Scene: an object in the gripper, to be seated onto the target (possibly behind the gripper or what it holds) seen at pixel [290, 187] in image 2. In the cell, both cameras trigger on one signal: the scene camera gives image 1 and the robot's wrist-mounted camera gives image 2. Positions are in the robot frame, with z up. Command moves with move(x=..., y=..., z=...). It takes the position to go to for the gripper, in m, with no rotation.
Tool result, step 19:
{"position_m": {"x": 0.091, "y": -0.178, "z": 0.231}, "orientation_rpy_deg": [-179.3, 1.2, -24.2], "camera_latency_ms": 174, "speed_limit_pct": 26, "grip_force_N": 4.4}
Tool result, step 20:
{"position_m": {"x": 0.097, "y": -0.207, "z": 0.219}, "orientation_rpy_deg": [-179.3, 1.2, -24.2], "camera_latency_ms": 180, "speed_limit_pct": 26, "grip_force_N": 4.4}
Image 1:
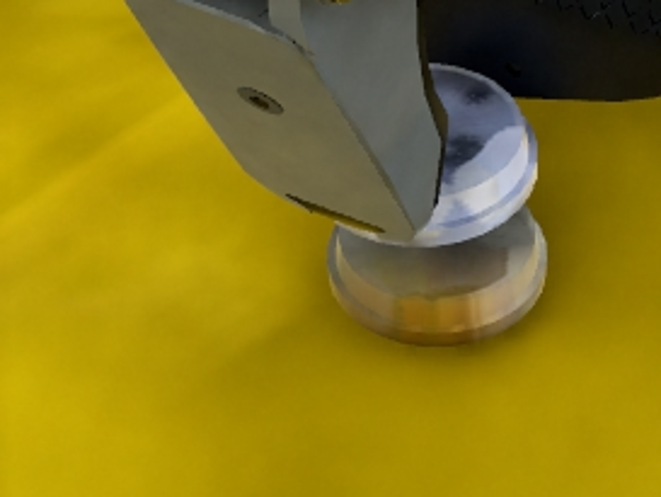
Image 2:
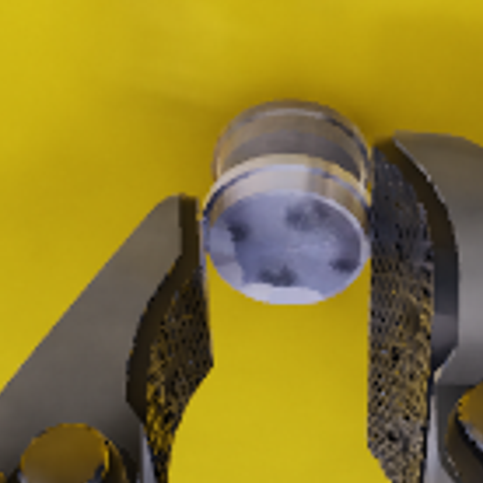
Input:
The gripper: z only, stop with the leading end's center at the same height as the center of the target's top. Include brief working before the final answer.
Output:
Now at {"x": 0.097, "y": -0.207, "z": 0.219}
Move by {"x": 0.000, "y": 0.000, "z": -0.009}
x: 0.097 + 0.000 = 0.097
y: -0.207 + 0.000 = -0.207
z: 0.219 - 0.009 = 0.210
Answer: move(x=0.097, y=-0.207, z=0.210)
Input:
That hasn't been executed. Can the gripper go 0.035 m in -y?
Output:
move(x=0.097, y=-0.242, z=0.219)
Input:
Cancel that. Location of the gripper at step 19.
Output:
{"x": 0.091, "y": -0.178, "z": 0.231}
